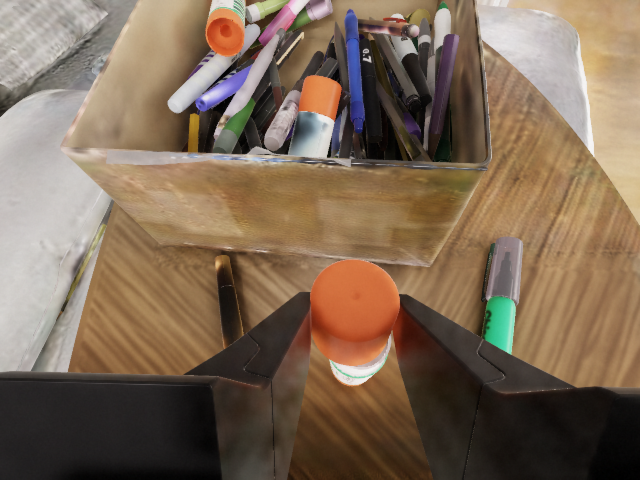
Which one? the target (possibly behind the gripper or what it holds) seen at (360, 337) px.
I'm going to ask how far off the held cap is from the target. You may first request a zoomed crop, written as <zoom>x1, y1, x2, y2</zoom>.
<zoom>270, 250, 420, 400</zoom>
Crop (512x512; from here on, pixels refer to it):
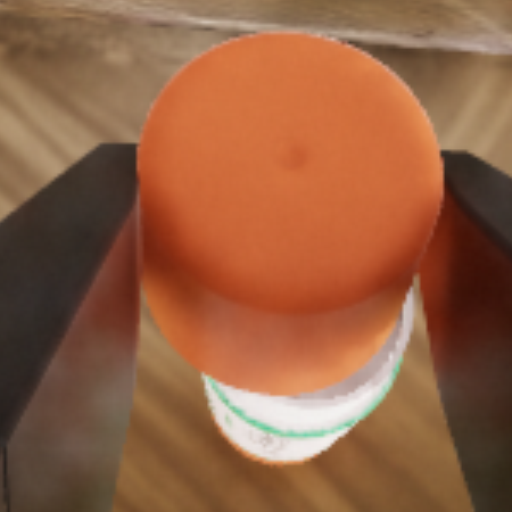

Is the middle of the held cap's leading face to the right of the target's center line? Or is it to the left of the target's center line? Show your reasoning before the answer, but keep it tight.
Leading end at (272, 262), target at (307, 297)
Gap along the axis ≈ 14.6 mm
Pushed straight on, it lands at (268, 288)
Its miss has a component of 38.4 px to the left
Scale that way ≈ 9.22 px/mm
Offset = 38.4 / 9.22 = 4.2 mm
=> left

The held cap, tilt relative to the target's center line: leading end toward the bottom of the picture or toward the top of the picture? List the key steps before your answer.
Leading end at (272, 262)
20 mm back along its center line: (287, 171)
If it were straight, that would be at (279, 214)
The difference has a component of 43.2 px toward the top of the picture
At about 11.81 px/mm, that's 43.2 / 11.81 = 3.7 mm
Its top leans asin(3.7 / 20) = 11° that way, so its leading end points toward the bottom of the picture
=> down

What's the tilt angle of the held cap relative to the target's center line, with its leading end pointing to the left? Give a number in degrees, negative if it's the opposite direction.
2

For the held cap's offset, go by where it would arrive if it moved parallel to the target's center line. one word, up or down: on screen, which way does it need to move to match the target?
down

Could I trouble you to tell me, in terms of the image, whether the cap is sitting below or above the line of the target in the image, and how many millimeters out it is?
Above, 0.9 mm
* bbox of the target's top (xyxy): [201, 192, 414, 409]
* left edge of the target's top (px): (201, 297)
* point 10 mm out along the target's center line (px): (313, 280)
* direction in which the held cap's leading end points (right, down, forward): [0.01, 0.58, 0.81]
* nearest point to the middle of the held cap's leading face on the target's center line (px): (315, 271)
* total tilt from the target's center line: 11°
